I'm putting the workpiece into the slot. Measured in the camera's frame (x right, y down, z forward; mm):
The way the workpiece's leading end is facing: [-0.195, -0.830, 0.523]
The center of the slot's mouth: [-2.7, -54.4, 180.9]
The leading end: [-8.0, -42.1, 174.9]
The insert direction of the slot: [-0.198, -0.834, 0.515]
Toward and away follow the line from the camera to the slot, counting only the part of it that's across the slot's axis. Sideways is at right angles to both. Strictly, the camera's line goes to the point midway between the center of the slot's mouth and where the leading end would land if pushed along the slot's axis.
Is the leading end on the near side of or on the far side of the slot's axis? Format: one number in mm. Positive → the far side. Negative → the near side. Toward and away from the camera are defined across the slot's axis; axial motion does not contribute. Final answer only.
0.1
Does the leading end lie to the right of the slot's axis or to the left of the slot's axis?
Left
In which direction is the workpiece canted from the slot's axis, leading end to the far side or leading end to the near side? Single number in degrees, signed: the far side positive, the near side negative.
0.5
